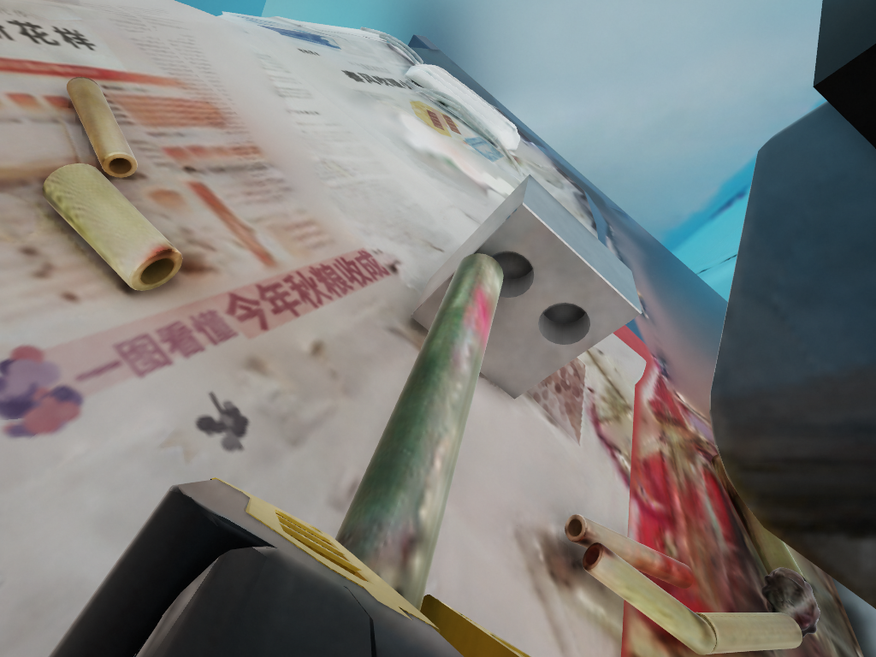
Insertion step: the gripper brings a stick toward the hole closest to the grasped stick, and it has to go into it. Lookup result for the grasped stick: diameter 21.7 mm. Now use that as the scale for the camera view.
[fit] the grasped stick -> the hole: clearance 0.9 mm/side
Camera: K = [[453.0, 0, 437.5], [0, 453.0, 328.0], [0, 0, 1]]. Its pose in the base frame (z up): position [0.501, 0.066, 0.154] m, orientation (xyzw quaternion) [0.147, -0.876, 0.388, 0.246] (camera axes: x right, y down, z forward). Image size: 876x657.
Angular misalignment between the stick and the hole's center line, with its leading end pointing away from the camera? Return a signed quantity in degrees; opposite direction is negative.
1

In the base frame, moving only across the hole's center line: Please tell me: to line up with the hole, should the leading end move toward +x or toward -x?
-x

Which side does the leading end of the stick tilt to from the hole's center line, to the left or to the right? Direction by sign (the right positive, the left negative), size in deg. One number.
0

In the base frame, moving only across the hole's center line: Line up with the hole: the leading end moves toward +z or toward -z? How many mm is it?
7.4 mm +z

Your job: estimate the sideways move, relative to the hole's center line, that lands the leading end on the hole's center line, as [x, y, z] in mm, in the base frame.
[-9.9, 2.0, 7.4]

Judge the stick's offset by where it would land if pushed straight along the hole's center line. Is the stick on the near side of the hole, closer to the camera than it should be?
No

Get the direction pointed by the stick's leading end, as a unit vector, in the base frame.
[-0.20, -0.98, -0.01]

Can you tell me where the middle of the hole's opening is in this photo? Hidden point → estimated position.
(507, 275)

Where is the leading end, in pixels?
(479, 274)

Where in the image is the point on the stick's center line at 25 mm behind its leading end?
(470, 301)

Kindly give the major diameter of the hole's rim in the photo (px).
52

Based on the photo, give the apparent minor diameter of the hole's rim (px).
46

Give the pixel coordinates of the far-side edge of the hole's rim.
(501, 296)

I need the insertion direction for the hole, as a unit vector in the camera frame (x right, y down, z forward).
[0.23, -0.56, 0.80]

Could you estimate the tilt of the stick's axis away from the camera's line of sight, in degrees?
28
